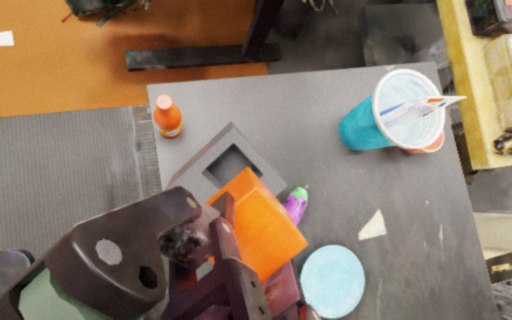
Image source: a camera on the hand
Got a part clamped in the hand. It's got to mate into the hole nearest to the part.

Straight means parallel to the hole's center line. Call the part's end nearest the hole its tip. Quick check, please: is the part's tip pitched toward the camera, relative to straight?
No
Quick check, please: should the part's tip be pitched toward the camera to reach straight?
Yes
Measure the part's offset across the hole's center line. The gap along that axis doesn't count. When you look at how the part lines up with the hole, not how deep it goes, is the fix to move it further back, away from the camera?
Yes
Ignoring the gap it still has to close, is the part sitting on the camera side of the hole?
Yes
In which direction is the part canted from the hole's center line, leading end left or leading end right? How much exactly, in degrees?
1° left
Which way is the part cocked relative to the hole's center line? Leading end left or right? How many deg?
1° left
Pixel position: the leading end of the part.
(244, 211)
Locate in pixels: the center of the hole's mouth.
(232, 173)
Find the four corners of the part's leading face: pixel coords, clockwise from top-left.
(196, 209), (247, 165), (290, 213), (241, 255)
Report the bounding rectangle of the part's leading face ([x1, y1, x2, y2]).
[196, 165, 290, 255]
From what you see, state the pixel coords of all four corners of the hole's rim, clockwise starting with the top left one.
(200, 172), (233, 142), (263, 174), (232, 202)
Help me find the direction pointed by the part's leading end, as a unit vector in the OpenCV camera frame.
[-0.12, -0.22, 0.97]
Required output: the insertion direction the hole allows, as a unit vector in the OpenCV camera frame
[-0.11, -0.27, 0.96]
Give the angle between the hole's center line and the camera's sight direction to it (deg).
18
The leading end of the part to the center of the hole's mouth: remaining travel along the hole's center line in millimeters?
Can't tell exactly from this far: roughly 103 to 136 mm. A closer look would settle it.
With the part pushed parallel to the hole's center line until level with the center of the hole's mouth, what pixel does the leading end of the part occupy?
(236, 165)
